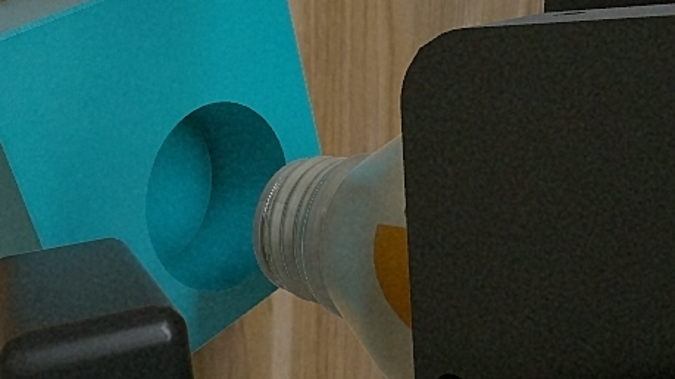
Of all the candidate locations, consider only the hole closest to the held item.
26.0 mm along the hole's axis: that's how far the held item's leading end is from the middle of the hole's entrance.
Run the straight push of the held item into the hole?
No. Swing the held item's rear end 2° away from the camera, pivoting on its leading end. Shift the held item 3 mm up in the image and 3 mm towards the camera. Then push it straight in.

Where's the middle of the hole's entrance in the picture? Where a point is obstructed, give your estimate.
(222, 198)

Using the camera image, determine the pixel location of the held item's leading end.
(300, 225)

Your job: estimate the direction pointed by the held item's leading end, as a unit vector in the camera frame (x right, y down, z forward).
[-0.65, -0.14, 0.74]

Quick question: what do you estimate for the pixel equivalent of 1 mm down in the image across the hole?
3.7

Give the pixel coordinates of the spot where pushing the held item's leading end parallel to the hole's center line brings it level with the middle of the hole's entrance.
(229, 211)

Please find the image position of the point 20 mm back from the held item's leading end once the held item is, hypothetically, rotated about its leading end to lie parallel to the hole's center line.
(364, 237)
